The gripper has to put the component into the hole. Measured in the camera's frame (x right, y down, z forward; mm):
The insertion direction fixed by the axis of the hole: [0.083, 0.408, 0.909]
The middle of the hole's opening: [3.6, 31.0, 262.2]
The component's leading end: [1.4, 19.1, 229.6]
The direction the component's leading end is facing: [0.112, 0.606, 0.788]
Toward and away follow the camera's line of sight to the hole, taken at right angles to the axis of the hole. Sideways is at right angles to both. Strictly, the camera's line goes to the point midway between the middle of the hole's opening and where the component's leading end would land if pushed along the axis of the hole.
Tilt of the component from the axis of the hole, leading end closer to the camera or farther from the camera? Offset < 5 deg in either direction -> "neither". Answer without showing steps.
closer
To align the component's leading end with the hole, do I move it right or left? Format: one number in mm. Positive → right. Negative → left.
-0.1
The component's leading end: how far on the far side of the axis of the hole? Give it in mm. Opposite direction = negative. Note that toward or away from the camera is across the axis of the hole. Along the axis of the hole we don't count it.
-2.6
